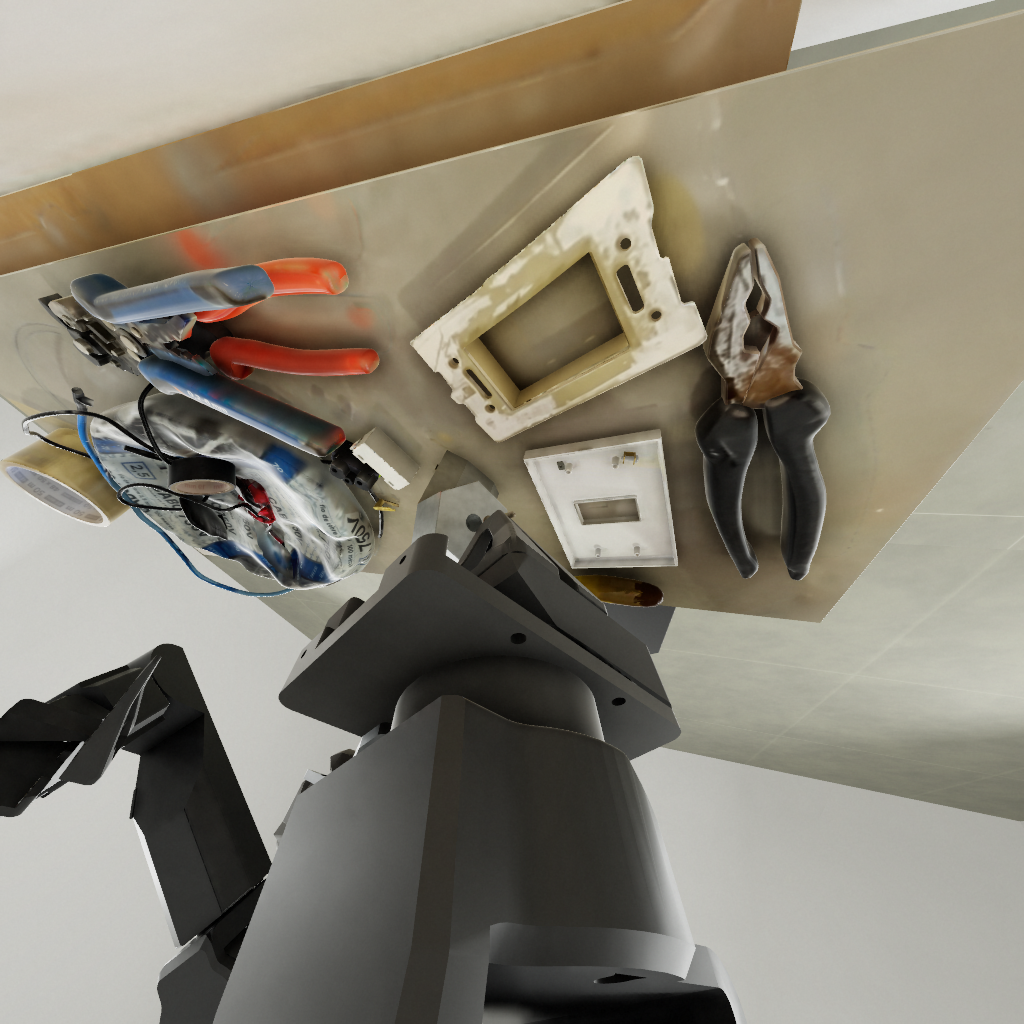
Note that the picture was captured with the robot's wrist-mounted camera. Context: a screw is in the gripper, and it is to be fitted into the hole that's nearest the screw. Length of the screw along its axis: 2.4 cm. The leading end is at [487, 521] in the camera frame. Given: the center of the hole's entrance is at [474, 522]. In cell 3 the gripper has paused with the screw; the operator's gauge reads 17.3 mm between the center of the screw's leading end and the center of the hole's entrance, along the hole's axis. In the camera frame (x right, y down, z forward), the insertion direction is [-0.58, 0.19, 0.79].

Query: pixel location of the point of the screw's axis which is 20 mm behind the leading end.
[508, 515]
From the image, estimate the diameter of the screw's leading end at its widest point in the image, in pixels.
12 px
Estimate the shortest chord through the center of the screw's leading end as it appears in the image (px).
10 px
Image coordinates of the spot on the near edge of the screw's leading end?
[482, 523]
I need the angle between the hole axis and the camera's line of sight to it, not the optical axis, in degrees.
32 deg
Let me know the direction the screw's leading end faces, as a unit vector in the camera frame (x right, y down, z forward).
[-0.59, 0.18, 0.79]
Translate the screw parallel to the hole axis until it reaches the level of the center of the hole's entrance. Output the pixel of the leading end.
[471, 527]
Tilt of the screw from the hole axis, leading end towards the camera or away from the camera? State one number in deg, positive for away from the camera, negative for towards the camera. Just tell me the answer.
0
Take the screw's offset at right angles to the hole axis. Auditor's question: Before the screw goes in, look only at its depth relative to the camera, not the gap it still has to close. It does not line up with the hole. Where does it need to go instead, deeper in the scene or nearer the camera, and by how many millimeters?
Deeper in the scene, 2.8 mm
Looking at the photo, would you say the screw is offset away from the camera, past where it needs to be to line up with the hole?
No
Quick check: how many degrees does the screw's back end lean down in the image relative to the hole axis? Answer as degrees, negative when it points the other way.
1
